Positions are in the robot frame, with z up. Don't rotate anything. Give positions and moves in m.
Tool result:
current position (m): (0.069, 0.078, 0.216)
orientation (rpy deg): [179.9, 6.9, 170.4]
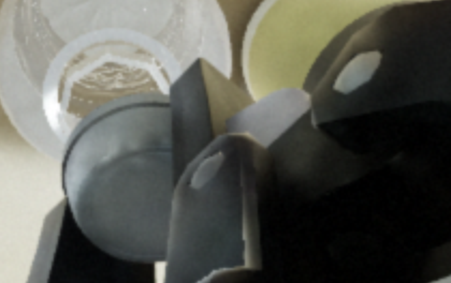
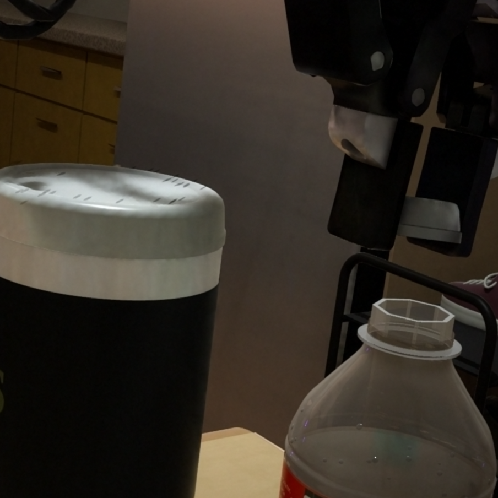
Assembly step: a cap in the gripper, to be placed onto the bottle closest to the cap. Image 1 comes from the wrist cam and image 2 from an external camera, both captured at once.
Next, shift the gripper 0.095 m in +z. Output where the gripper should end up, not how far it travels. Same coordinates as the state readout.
(0.069, 0.078, 0.311)

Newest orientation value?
[179.9, 6.9, 170.4]

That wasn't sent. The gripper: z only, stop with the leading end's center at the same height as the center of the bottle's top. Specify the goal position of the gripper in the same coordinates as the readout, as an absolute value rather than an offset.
(0.069, 0.078, 0.195)
